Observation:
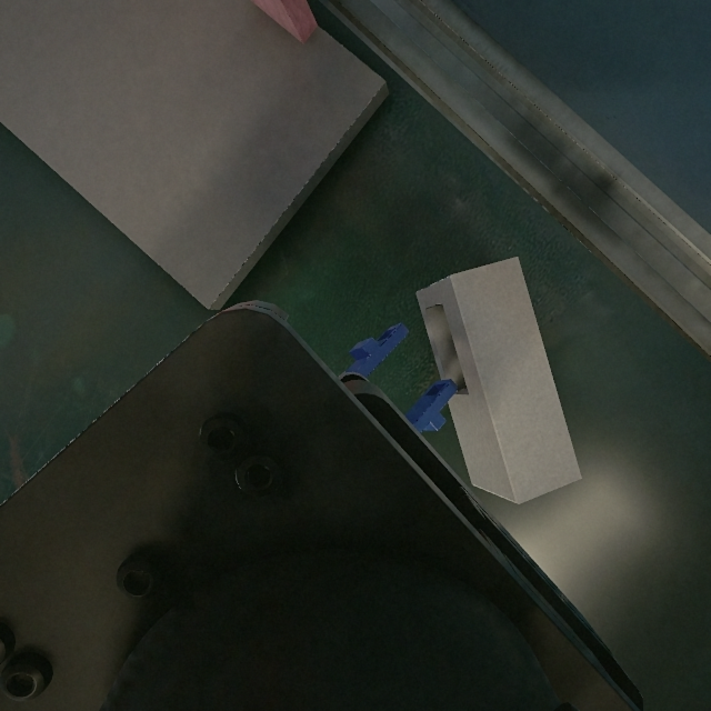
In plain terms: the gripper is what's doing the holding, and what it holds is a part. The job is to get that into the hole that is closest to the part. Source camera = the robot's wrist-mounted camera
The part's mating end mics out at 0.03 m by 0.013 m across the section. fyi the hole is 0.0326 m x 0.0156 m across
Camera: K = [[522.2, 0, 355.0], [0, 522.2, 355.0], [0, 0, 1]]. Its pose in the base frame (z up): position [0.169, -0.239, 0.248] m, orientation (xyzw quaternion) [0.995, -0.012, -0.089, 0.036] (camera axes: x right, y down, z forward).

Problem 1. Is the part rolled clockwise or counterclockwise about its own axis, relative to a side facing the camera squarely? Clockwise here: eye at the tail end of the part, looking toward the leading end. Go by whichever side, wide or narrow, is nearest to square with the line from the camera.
clockwise
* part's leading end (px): (424, 356)
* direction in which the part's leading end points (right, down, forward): [0.66, -0.67, 0.33]
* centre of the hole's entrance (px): (446, 350)
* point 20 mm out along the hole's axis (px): (394, 366)
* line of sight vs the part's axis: 65°
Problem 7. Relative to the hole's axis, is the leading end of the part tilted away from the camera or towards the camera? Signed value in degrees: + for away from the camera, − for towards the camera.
7
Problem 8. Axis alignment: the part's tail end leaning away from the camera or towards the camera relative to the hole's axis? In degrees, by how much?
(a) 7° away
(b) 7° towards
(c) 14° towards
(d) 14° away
b
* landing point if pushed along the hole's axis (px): (445, 349)
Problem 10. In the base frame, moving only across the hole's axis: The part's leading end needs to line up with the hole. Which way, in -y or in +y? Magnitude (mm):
-y, 0.2 mm
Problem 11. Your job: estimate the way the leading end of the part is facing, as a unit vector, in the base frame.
[0.60, 0.63, -0.49]
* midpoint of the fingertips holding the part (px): (321, 464)
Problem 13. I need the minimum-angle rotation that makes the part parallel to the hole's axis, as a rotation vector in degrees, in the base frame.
[-9, -11, -24]
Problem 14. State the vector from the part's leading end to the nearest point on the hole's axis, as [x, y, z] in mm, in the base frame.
[0.1, -0.2, 0.1]
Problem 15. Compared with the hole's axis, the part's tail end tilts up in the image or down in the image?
down
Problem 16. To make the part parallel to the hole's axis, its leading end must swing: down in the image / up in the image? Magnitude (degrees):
down, 27°
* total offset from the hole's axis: 0.2 mm
